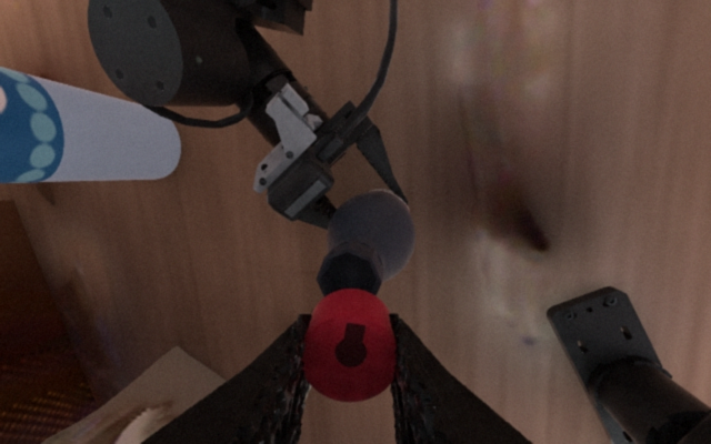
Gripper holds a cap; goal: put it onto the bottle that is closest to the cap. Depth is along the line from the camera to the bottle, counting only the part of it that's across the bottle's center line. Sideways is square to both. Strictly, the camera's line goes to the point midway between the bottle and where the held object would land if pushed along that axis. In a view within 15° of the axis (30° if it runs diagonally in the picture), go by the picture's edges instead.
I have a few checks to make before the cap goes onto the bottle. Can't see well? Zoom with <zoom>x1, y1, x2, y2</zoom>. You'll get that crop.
<zoom>220, 180, 440, 400</zoom>
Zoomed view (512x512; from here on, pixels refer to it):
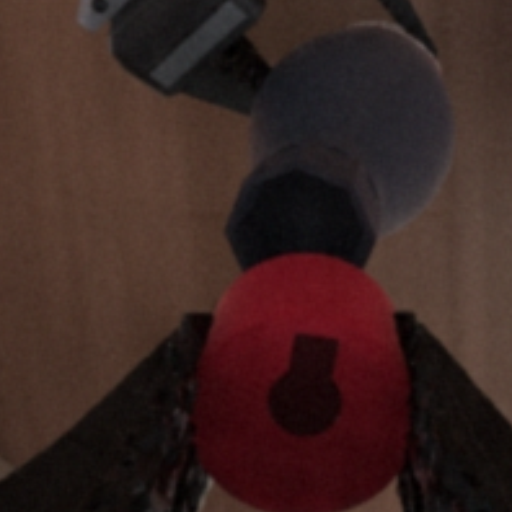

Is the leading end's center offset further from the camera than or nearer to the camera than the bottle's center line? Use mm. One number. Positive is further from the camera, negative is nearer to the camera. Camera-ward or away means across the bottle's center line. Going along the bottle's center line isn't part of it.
+14.6

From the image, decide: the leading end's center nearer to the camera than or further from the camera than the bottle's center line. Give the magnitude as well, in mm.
Further, 14.6 mm
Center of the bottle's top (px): (298, 235)
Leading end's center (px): (305, 340)
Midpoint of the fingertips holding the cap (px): (304, 346)
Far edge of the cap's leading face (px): (273, 418)
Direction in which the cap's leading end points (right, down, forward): [0.02, -0.19, 0.98]
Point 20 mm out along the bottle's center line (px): (269, 292)
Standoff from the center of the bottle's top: 4.6 mm
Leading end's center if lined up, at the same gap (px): (292, 246)
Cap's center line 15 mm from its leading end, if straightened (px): (286, 399)
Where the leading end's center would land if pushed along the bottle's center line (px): (310, 325)
